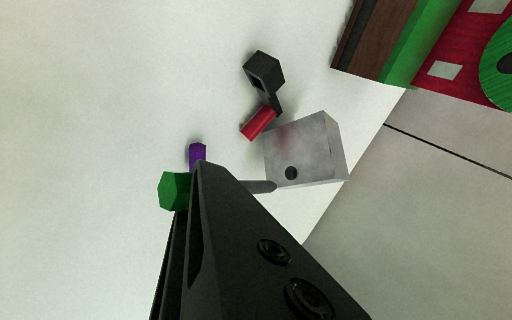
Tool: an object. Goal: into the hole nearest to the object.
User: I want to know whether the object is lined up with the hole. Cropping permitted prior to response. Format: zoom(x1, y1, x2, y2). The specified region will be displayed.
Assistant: zoom(230, 140, 330, 240)
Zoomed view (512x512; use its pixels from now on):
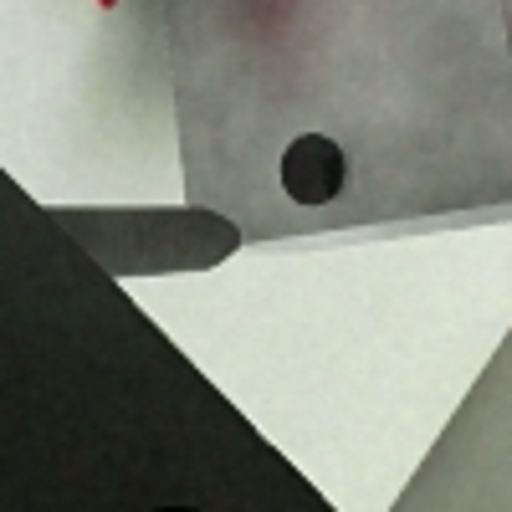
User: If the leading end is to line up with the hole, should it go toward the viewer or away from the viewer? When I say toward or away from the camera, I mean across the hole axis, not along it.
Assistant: away
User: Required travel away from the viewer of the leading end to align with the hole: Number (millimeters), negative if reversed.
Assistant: 2.7
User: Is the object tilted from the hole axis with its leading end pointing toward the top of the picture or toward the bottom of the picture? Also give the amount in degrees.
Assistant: up, 2°
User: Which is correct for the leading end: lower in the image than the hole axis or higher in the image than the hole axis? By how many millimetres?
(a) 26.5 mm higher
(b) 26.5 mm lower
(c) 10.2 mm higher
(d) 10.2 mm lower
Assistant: d
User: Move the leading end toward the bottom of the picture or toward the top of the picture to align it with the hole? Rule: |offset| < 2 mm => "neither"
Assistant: up
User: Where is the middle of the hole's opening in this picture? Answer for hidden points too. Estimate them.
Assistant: (312, 169)
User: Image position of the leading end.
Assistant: (227, 238)
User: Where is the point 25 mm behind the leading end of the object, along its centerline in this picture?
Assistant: (97, 243)
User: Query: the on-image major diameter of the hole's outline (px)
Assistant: 73 px
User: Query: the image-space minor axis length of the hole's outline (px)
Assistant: 64 px
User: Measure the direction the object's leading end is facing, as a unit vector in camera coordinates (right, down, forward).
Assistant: [0.64, 0.08, 0.77]
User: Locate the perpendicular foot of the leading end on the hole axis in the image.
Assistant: (214, 157)
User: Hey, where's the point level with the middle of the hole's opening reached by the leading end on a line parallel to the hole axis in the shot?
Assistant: (324, 239)
